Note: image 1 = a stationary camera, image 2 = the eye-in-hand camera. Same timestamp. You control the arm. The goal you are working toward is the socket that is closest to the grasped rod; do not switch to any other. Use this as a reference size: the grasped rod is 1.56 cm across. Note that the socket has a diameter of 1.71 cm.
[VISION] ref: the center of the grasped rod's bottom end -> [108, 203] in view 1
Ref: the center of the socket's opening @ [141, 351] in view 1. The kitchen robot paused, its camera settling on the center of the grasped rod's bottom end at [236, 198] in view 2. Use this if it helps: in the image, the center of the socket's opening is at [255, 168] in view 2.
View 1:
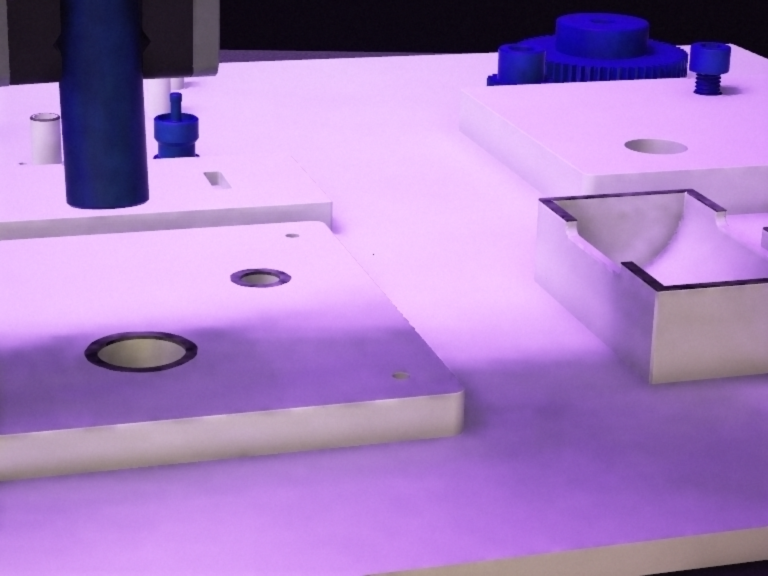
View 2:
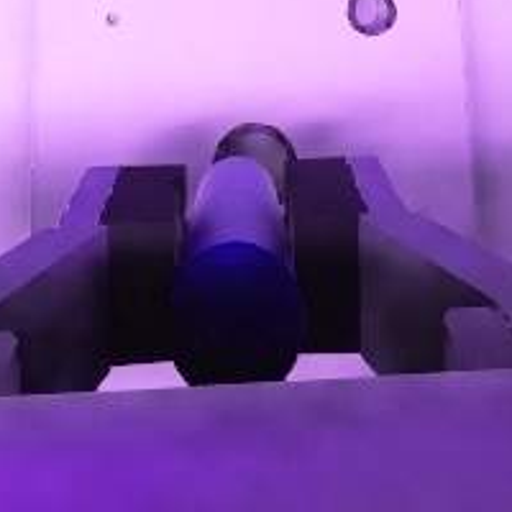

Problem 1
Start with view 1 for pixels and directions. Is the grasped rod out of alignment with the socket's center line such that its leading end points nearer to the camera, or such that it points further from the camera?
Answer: Nearer
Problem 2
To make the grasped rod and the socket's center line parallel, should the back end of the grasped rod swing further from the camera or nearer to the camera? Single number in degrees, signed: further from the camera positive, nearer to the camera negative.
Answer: -7
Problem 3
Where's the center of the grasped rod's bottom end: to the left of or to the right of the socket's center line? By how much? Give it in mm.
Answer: Left, 5.5 mm
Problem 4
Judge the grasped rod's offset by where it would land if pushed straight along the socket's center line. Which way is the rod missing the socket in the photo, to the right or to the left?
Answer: It's missing it to the left.
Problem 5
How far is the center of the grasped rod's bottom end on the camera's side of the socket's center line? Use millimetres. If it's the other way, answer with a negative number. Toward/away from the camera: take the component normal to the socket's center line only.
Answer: -4.0
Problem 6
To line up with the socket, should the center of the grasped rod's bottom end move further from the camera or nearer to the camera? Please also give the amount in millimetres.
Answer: Nearer, 4.0 mm
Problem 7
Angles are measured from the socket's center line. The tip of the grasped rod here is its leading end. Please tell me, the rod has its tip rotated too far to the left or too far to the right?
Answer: Too far to the right.
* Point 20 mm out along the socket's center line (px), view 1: [139, 253]
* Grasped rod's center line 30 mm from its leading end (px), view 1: [98, 44]
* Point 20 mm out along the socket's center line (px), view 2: [259, 202]
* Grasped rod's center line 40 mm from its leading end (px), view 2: [235, 287]
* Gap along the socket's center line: 28.9 mm
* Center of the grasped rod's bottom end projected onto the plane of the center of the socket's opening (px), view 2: [235, 149]
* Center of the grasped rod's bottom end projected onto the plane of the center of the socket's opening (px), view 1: [112, 344]
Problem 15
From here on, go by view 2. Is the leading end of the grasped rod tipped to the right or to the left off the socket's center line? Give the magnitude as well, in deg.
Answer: 0°
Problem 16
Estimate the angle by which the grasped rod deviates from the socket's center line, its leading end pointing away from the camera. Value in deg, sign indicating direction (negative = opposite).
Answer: +7
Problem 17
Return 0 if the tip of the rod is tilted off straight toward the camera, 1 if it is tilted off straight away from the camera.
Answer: 1
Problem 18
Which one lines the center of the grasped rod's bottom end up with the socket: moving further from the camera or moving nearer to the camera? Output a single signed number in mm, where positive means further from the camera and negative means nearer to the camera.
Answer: +4.9
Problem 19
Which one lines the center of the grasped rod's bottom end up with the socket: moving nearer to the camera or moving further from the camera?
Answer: Further
